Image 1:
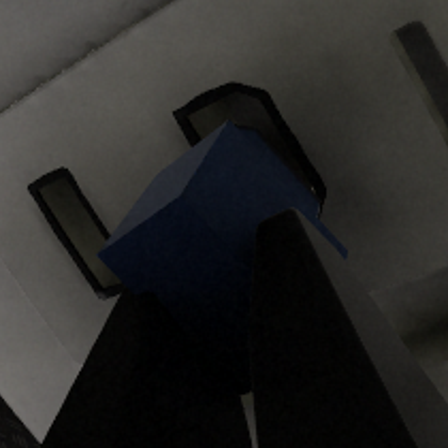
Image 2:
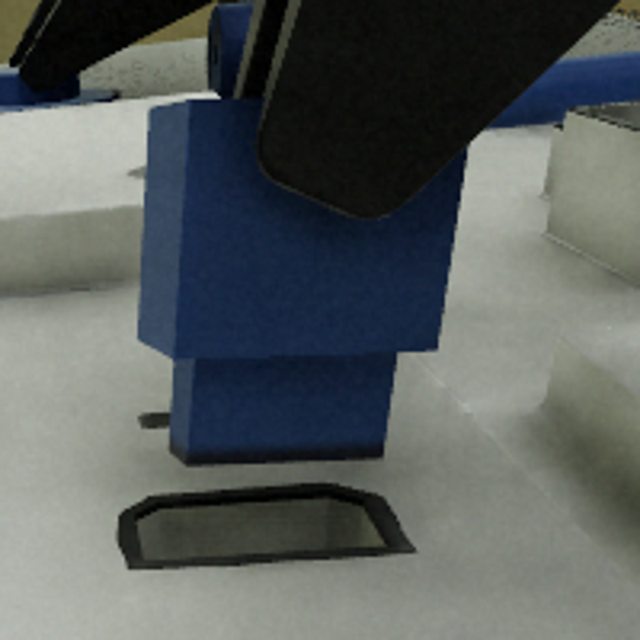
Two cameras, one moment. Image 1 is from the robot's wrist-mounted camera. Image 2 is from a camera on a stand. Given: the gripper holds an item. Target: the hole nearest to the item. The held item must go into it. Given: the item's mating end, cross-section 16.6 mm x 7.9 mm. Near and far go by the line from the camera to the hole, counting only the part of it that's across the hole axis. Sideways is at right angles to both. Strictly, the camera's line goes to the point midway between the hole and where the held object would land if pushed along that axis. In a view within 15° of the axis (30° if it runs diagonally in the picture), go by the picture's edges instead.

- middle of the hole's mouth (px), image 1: (253, 162)
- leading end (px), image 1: (265, 180)
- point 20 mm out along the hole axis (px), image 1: (189, 237)
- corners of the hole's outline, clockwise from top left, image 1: (183, 117), (250, 83), (325, 207), (256, 233)
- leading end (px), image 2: (269, 452)
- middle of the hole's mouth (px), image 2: (254, 523)
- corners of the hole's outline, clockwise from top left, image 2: (131, 503), (357, 487), (392, 545), (142, 561)
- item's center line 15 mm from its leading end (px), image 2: (287, 264)
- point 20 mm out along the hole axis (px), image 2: (266, 281)
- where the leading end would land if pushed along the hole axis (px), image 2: (266, 506)
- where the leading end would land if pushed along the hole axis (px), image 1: (278, 163)
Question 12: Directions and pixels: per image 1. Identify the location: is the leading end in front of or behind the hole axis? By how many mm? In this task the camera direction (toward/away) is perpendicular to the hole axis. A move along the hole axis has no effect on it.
in front, 2.4 mm
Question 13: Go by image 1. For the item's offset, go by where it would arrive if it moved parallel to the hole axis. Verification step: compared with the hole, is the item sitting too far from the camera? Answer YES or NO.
NO
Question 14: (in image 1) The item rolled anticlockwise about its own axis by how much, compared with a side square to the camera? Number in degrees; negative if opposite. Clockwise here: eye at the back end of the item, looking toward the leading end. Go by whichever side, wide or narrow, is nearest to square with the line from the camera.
-29
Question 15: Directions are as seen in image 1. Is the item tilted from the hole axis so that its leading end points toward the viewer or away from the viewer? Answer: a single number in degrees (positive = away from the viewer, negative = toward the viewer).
6
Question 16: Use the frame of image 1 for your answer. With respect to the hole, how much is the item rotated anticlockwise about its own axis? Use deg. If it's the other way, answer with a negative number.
9
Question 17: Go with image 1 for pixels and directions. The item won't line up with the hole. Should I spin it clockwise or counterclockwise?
Spin it 9° clockwise.
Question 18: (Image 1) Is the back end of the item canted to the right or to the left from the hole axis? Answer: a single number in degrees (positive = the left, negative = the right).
-7
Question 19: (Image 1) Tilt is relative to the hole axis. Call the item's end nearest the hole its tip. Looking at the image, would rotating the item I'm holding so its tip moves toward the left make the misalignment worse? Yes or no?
Yes
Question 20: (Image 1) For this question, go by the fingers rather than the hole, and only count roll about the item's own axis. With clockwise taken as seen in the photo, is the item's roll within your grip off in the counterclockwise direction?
Yes
